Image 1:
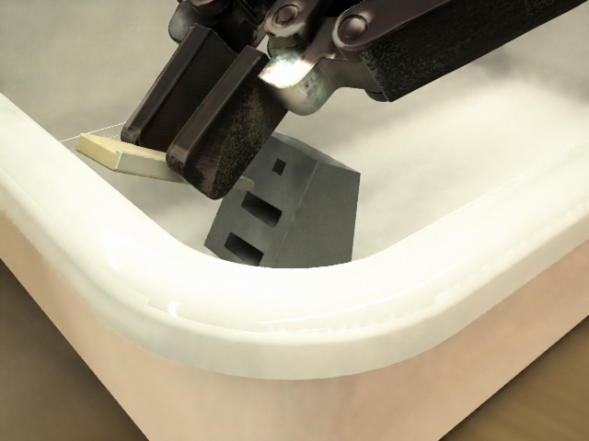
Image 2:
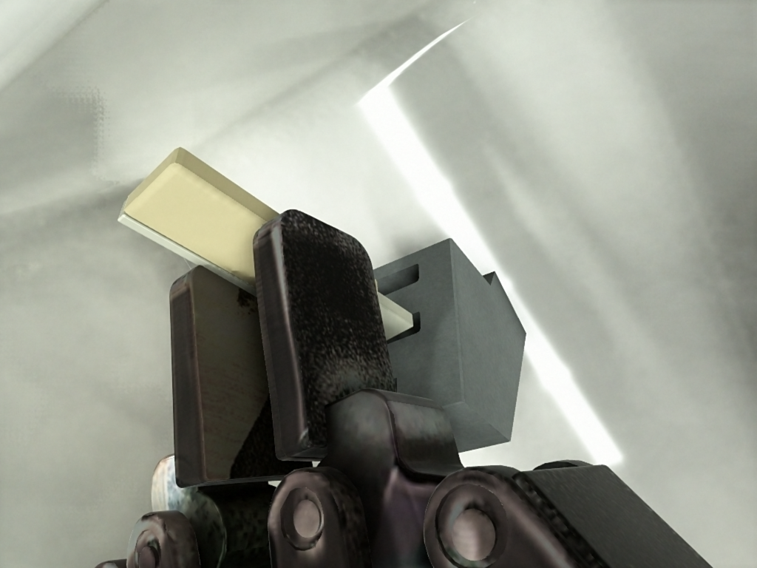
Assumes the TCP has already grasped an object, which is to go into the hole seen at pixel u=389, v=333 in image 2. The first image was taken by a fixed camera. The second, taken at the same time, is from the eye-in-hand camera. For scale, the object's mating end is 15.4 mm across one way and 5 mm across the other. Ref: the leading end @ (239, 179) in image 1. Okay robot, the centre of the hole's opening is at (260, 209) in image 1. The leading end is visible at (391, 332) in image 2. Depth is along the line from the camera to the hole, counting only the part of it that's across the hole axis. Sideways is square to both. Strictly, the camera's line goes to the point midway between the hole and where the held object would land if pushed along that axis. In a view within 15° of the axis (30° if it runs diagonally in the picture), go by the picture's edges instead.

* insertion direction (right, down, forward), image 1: [0.63, 0.10, 0.77]
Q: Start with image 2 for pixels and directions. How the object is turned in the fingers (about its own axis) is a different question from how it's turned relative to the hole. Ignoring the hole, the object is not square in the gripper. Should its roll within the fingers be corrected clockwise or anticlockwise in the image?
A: Clockwise
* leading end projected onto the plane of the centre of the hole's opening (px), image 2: (410, 349)
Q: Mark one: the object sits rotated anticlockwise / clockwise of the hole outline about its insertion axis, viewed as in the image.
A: anticlockwise
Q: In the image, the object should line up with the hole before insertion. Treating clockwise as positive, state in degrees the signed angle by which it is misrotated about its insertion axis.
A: -3°
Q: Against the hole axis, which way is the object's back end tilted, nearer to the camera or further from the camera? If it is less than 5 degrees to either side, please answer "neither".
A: neither
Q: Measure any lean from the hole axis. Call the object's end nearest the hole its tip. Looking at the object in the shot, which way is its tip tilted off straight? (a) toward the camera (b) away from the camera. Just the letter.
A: a
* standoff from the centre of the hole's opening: 7.8 mm
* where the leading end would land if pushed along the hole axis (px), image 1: (257, 183)
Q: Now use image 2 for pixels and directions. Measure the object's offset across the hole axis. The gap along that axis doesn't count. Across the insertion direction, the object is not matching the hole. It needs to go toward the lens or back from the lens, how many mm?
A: Back from the lens, 8.3 mm.
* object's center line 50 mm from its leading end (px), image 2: (179, 203)
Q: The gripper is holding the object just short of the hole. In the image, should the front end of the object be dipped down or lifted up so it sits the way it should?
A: down
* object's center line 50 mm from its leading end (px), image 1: (115, 154)
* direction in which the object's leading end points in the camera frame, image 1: [0.52, 0.07, 0.85]
